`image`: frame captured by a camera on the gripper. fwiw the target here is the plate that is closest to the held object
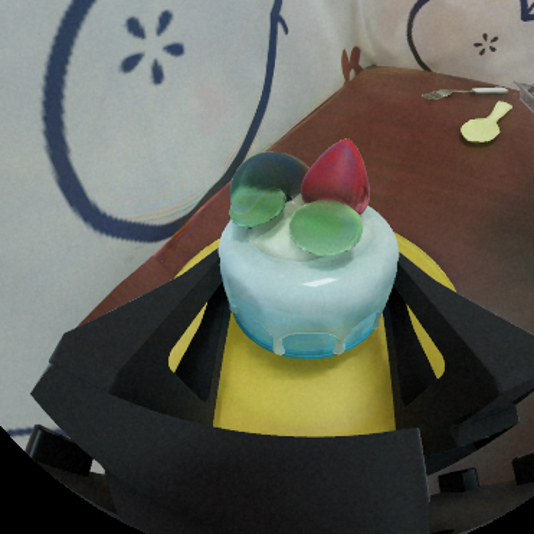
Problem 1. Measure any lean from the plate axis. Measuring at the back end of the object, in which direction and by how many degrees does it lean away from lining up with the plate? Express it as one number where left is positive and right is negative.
-7°
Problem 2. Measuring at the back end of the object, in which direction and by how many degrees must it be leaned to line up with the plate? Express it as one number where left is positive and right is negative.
+7°
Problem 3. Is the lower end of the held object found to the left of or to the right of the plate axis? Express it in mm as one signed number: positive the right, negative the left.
5.0
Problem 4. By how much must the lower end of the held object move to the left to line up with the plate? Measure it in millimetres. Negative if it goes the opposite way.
5.0
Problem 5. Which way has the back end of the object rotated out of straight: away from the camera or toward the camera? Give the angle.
Away from the camera, 12°
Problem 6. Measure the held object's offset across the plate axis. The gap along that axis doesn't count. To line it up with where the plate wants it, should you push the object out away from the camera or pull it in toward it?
Pull in
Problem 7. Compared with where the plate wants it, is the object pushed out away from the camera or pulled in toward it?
Pushed out
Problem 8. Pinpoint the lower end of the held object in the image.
x=307, y=293
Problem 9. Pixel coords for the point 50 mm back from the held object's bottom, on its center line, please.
x=310, y=192
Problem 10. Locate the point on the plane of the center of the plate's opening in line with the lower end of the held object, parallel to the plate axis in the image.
x=308, y=301
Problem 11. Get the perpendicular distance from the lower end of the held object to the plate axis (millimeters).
17.1 mm
